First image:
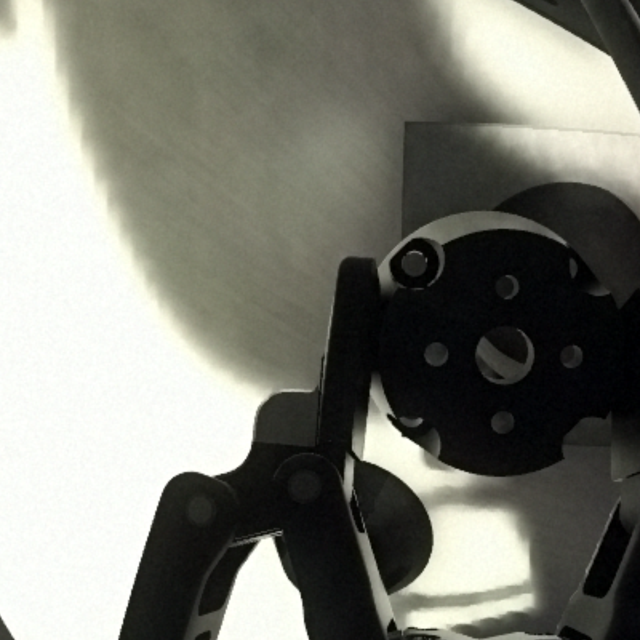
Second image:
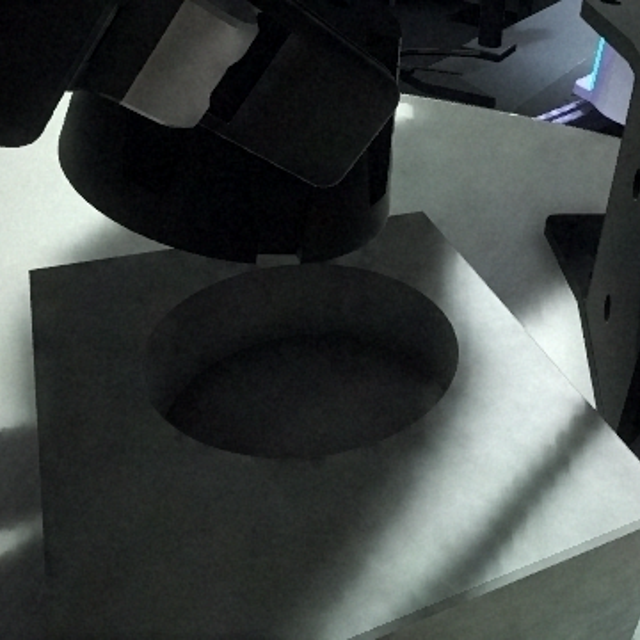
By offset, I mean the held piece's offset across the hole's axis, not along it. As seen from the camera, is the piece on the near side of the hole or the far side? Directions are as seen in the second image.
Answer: far
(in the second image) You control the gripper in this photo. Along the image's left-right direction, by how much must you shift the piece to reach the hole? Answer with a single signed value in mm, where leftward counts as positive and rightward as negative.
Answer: -10 mm
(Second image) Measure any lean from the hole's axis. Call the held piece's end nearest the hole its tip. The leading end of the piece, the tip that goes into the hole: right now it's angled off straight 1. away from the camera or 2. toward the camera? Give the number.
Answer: 1
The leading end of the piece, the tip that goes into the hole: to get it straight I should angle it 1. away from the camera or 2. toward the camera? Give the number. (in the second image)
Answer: 2
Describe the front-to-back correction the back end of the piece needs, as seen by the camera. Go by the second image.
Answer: Leaning away from the camera
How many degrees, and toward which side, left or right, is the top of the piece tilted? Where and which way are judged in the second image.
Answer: 13 degrees, right
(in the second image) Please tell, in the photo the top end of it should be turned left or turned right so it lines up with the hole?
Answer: left
